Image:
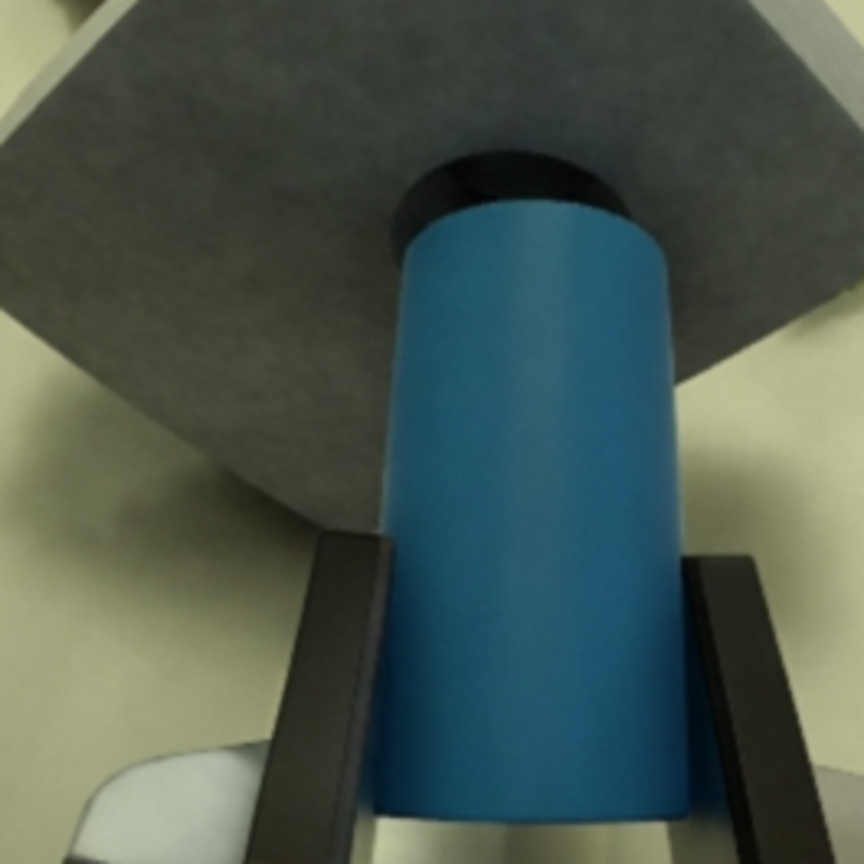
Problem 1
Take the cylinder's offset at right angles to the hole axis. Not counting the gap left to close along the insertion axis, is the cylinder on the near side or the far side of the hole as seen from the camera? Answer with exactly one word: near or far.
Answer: near
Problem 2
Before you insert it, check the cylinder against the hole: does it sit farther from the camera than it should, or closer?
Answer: Closer
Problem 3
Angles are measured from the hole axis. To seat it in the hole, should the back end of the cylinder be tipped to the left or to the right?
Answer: left
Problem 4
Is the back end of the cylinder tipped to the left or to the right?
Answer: right
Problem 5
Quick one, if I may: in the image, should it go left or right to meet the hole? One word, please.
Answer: left
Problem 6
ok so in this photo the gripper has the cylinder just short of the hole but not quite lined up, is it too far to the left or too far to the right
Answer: too far to the right
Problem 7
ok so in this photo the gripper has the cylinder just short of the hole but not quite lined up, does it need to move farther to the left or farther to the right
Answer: farther to the left
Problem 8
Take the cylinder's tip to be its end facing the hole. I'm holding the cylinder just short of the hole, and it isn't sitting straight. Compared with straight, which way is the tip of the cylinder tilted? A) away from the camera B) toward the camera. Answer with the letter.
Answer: B
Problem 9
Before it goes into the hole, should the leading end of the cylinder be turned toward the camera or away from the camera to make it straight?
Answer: away
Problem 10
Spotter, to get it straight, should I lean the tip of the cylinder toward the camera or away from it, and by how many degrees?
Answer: Away from the camera, 16°
